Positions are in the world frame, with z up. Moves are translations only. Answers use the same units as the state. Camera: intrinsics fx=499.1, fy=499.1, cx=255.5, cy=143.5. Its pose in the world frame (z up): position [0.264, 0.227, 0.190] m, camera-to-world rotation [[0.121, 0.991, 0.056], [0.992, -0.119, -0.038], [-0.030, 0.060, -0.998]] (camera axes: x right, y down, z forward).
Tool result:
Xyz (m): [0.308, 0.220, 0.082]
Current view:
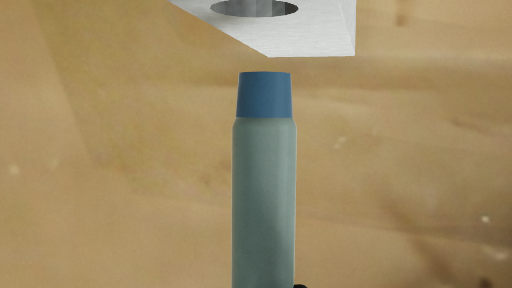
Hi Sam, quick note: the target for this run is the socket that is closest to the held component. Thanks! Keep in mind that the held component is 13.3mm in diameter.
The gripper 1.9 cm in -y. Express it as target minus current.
[0.000, -0.019, 0.000]
